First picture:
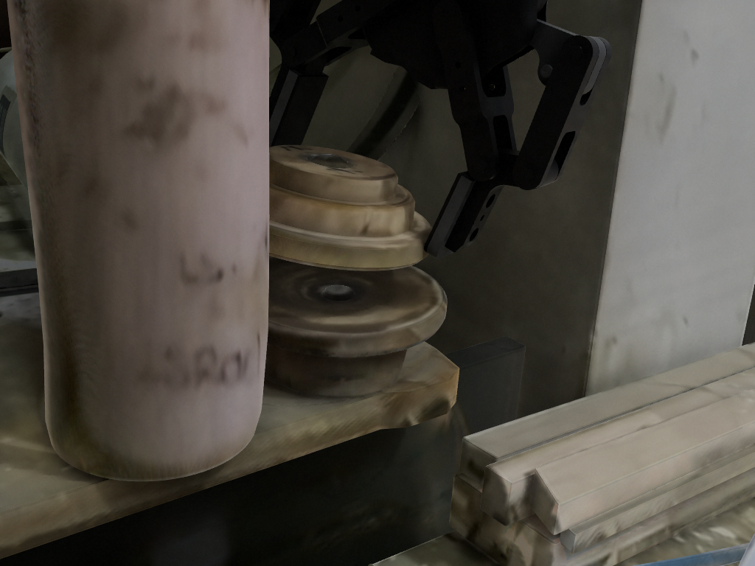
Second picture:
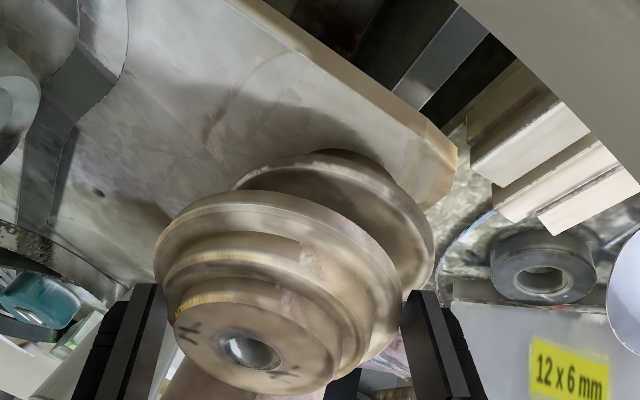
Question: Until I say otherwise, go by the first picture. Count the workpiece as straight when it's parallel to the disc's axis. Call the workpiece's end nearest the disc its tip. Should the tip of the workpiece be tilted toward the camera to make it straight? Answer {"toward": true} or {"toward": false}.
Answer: {"toward": false}
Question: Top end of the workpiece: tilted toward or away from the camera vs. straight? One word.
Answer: away
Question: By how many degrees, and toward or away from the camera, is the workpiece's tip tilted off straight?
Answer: 3 degrees, toward the camera.
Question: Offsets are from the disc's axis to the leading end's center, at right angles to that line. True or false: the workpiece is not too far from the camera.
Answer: False
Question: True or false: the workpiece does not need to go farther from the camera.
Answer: True
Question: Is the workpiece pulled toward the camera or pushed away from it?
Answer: pushed
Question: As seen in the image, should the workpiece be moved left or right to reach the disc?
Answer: Right
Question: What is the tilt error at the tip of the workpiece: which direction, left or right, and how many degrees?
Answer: Left, 6°
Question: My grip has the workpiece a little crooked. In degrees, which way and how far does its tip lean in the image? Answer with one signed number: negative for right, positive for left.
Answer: 6°
